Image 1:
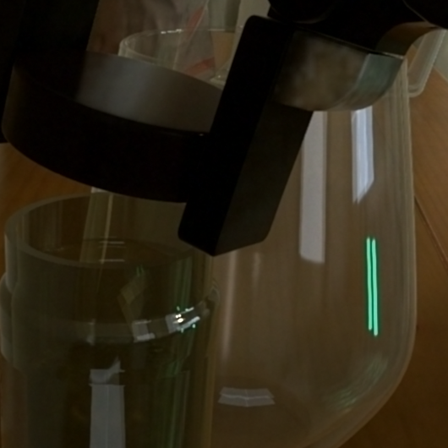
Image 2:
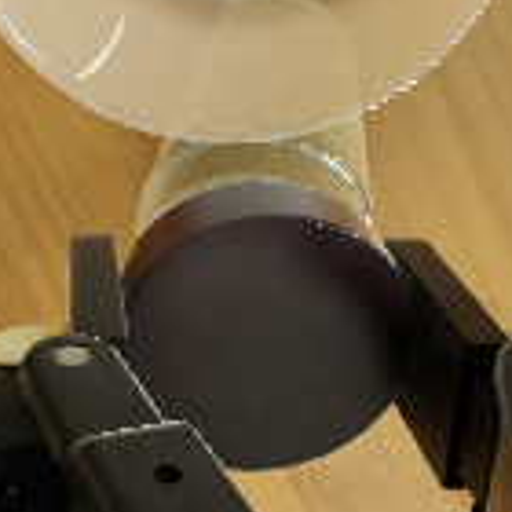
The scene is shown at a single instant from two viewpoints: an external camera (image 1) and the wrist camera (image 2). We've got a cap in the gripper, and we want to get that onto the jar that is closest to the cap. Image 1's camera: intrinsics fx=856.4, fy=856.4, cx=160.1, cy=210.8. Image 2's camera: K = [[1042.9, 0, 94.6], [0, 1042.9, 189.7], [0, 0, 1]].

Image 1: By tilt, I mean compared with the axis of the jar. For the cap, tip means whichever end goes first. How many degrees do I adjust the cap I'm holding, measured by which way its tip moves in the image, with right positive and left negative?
12°
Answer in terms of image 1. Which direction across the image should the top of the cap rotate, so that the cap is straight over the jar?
Left
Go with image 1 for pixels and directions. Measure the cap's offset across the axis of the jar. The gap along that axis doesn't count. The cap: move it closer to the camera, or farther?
Closer
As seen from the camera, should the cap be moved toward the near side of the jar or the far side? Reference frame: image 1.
near
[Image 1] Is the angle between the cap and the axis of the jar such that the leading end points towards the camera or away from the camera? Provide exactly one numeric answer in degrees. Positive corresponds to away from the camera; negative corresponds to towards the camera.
3
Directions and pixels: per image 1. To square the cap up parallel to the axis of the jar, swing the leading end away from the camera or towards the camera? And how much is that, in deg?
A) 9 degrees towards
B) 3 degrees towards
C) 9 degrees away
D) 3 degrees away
B
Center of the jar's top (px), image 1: [111, 226]
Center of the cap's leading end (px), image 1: [123, 150]
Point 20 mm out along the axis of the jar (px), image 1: [112, 119]
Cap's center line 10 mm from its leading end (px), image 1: [136, 98]
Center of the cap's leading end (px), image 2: [251, 309]
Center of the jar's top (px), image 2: [250, 273]
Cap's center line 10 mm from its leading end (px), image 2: [263, 345]
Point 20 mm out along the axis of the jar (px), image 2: [245, 347]
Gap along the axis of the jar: 13.9 mm
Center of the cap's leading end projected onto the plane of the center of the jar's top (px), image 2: [255, 260]
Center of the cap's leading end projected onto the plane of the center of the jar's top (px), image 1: [122, 222]
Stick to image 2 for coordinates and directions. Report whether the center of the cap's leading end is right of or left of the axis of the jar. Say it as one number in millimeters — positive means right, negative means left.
0.6
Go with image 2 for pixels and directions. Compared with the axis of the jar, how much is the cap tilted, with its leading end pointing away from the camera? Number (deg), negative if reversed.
5
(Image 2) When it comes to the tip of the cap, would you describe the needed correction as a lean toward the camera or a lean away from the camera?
Toward
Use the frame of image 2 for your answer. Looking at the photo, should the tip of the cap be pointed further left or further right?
It should be pointed further right.
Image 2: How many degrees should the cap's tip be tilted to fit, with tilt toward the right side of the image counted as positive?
11°
